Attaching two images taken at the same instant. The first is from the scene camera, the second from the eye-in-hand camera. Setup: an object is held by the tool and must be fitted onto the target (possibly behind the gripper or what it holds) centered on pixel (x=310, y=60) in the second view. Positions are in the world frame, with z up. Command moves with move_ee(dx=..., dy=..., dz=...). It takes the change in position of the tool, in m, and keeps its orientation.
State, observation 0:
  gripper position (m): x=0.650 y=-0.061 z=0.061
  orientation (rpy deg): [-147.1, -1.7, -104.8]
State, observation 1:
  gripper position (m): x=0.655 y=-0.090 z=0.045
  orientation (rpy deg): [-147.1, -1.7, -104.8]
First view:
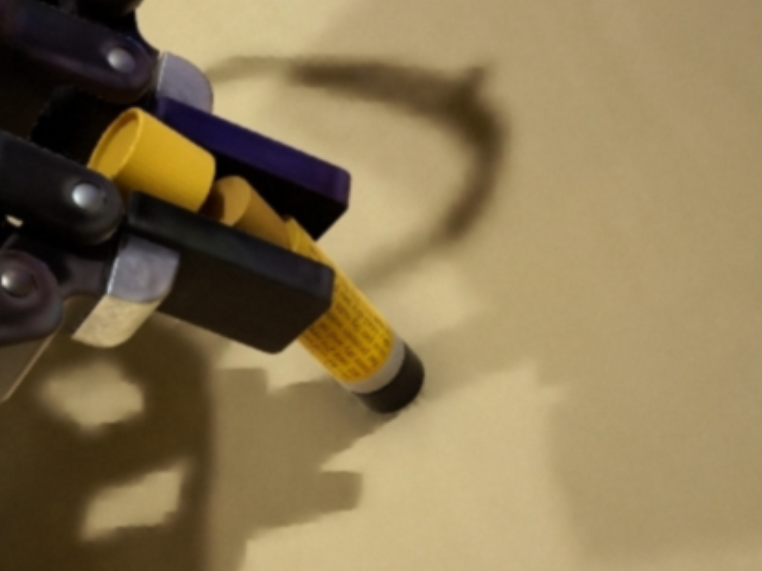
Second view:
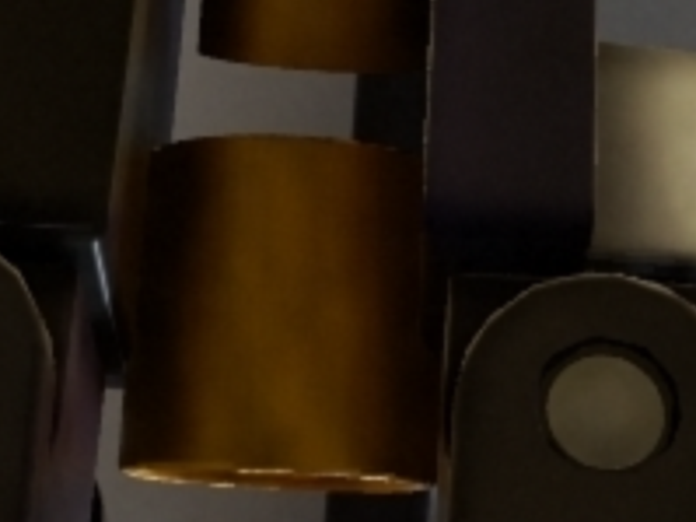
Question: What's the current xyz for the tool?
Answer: x=0.655 y=-0.090 z=0.045
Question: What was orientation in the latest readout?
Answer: [-147.1, -1.7, -104.8]
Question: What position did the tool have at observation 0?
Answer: x=0.650 y=-0.061 z=0.061
